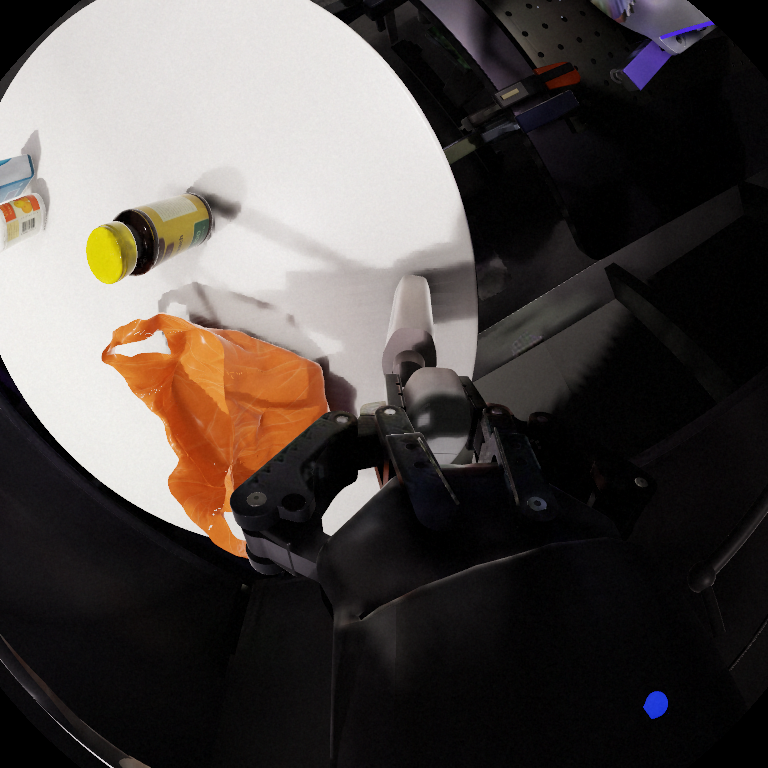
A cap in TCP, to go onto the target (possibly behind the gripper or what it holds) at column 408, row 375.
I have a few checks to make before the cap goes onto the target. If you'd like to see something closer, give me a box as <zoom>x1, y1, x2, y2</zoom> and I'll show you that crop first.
<zoom>360, 320, 510, 470</zoom>
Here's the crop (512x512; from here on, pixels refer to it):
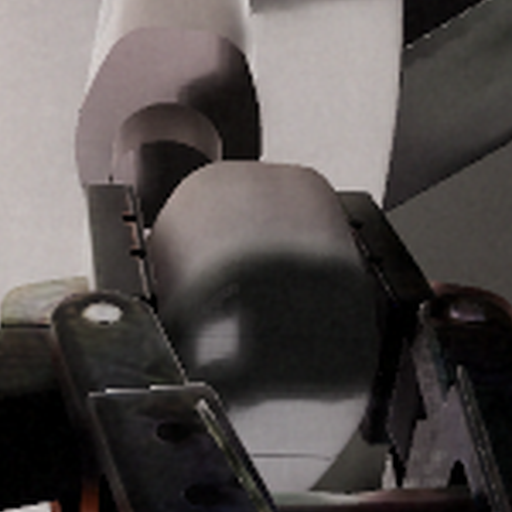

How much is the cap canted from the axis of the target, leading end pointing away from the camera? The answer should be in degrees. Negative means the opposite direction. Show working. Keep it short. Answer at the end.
Leading end at [237, 297]
20 mm back along its center line: [258, 395]
If it were straight, that would be at [238, 397]
The difference has a component of 2.3 px nearer to the camera
At about 5.57 px/mm, that's 2.3 / 5.57 = 0.4 mm
Its tail end leans asin(0.4 / 20) = 1° that way, so its leading end points further from the camera
So: 1

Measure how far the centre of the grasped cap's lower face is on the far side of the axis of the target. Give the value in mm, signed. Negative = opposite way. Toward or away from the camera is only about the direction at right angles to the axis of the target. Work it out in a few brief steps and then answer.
Leading end at [237, 297], target at [165, 189]
Gap along the axis ≈ 25.5 mm
Pushed straight on, it lands at [235, 194]
Its miss has a component of 4.1 px further from the camera
Scale that way ≈ 5.2 px/mm
Offset = 4.1 / 5.2 = 0.8 mm
So: 0.8

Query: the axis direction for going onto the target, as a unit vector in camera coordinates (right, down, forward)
[0.10, -0.59, 0.80]

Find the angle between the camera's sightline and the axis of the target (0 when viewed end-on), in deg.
34

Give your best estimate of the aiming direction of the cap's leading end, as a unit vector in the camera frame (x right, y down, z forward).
[-0.03, -0.57, 0.82]

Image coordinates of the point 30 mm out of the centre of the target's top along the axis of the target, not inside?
[157, 312]

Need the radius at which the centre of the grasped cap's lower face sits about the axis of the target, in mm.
11.1
